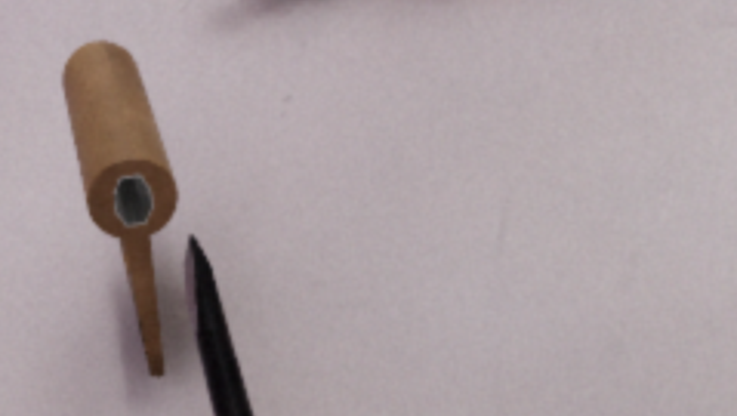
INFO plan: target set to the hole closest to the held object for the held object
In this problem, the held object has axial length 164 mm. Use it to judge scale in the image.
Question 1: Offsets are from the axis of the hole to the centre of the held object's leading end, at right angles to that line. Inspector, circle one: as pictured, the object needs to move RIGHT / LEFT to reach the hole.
Left
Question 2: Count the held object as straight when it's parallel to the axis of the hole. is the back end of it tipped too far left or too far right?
left
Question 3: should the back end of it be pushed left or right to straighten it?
right
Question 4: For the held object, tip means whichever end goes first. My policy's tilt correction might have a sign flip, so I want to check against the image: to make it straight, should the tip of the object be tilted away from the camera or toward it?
The tip should be tilted toward the camera.
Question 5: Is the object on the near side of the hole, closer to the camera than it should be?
Yes
